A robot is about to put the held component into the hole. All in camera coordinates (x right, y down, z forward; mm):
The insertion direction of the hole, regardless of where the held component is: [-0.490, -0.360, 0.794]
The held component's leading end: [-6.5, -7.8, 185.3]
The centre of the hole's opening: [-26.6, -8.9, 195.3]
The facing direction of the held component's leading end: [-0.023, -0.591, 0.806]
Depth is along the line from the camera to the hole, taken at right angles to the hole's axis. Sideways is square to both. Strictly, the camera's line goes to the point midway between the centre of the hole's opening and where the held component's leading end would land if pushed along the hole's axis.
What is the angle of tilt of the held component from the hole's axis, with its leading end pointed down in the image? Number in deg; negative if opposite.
-28
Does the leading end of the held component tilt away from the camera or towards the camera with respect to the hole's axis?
away
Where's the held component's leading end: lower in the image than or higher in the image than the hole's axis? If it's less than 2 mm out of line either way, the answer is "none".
higher
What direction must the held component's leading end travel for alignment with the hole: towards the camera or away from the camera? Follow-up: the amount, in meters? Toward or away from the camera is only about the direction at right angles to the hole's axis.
towards, 0.0070 m
